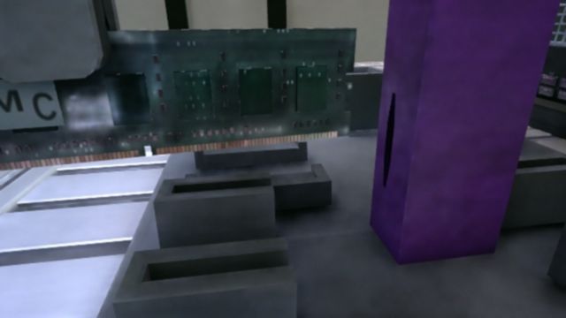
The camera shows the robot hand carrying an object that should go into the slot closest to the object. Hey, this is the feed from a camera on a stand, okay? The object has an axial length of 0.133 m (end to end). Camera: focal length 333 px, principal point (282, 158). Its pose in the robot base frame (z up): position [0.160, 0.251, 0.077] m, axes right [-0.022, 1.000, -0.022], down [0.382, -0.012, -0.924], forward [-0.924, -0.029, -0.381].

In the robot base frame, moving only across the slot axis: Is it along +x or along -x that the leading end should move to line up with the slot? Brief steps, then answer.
Move toward the bottom of the picture ≈ 17.3 mm, along [0.27, 0.05, -0.96]
Move to the far side ≈ 7.6 mm, along [-0.95, -0.17, -0.28]
x: 17.3 × 0.27 + 7.6 × -0.95 = -2.5 mm
Answer: -x

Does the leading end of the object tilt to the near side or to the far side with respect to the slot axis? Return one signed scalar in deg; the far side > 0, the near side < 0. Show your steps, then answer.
If it were straight, the object would be seen about 70° from end-on
It's seen about 62° from end-on
Its rear end leans 70 - 62 = 8° to the near side, so its leading end points to the far side
Answer: 8

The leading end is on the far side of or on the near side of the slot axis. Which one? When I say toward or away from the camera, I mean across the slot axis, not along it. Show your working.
Leading end at (351, 84), slot at (388, 142)
Gap along the axis ≈ 13.9 mm
Pushed straight in, it lands at (399, 82)
Its miss has a component of 12.1 px to the near side
Scale that way ≈ 1.59 px/mm
Offset = 12.1 / 1.59 = 7.6 mm
Answer: Near side

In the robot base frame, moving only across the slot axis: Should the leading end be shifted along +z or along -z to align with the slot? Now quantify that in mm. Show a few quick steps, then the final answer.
Move toward the bottom of the picture ≈ 17.3 mm, along [0.27, 0.05, -0.96]
Move to the far side ≈ 7.6 mm, along [-0.95, -0.17, -0.28]
z: 17.3 × -0.96 + 7.6 × -0.28 = -18.7 mm
Answer: 18.7 mm -z

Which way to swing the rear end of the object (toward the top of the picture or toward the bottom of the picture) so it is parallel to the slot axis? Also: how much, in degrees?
1° up

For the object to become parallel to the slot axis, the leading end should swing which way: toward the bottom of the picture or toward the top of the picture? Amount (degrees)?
1° down

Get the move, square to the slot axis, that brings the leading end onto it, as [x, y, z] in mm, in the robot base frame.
[-2.5, -0.4, -18.8]

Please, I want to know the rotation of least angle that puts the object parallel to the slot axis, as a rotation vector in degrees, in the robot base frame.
[1, 0, -8]

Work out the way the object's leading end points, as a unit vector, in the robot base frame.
[-0.31, 0.95, -0.02]

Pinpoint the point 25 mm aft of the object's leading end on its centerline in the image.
(263, 90)

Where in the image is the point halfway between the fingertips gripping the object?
(73, 76)

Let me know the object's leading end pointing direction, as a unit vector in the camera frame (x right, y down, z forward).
[0.96, -0.11, 0.26]

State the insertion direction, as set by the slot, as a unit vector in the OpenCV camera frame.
[0.99, -0.08, 0.13]
